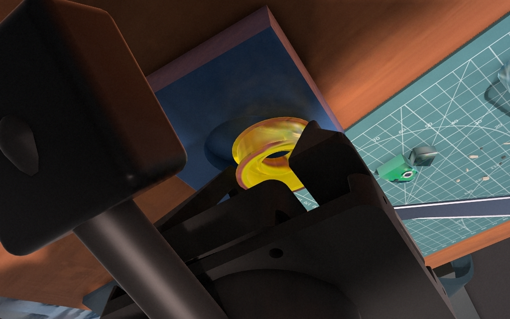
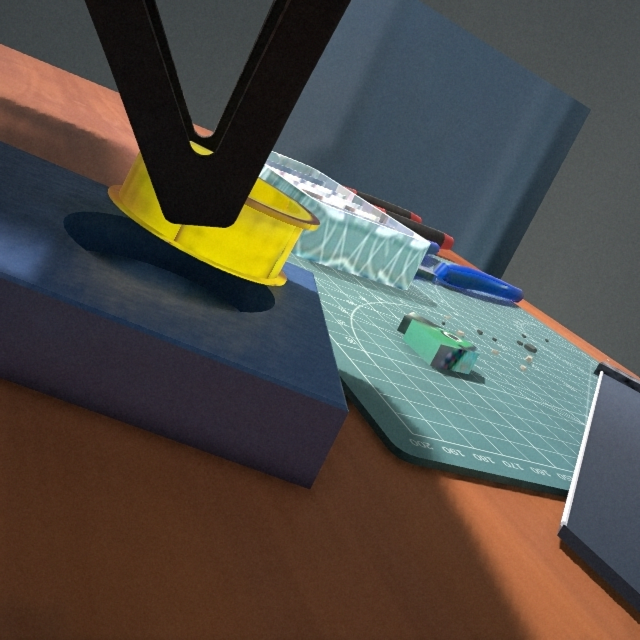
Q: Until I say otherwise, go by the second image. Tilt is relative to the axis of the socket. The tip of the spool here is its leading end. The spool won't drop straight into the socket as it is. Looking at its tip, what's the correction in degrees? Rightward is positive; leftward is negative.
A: +5°

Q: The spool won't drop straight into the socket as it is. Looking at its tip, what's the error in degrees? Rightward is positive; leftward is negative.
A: -5°

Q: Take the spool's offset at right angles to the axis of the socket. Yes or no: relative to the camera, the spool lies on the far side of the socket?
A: Yes

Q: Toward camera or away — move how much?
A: 15 mm toward the camera.

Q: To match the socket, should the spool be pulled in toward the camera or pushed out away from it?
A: Pulled in

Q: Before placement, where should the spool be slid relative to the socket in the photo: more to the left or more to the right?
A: It should be slid more to the left.
